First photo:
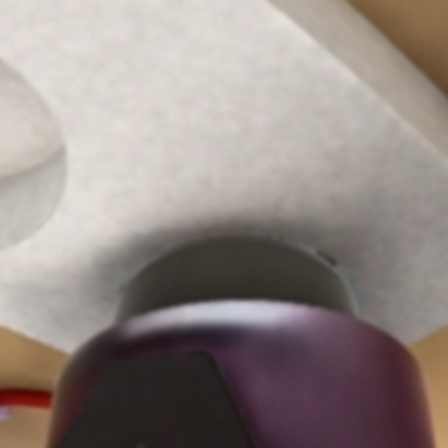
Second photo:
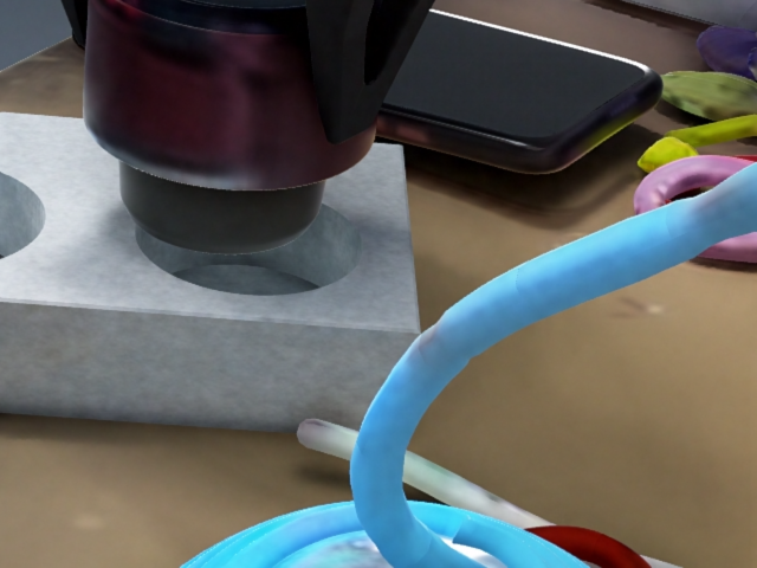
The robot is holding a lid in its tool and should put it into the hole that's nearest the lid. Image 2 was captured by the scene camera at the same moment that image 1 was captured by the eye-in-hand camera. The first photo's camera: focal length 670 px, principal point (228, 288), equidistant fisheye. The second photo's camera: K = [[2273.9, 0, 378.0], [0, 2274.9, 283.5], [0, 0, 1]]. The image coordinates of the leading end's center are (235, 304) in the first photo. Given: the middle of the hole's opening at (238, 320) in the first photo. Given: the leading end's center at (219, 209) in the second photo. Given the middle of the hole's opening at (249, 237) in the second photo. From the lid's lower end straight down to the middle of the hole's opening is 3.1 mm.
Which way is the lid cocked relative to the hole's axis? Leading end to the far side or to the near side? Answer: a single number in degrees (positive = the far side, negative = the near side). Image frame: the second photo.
+1
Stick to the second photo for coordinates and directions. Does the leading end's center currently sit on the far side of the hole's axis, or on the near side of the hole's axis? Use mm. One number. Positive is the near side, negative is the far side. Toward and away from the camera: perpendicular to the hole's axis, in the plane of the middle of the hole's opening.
-6.9
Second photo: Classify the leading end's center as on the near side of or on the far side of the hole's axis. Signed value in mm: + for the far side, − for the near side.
+6.9
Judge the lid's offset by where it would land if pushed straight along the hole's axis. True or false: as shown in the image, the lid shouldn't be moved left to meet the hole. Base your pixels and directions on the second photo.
True
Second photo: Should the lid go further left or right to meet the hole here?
right
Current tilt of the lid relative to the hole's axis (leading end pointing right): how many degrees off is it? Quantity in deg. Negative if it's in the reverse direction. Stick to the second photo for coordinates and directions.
0
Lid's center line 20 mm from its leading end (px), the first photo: (235, 391)
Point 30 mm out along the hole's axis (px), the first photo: (241, 446)
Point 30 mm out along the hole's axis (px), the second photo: (259, 123)
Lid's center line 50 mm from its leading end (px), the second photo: (233, 18)
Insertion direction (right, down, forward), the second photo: [-0.11, 0.87, 0.48]
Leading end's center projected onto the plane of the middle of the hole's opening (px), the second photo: (218, 221)
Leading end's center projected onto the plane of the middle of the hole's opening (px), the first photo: (234, 292)
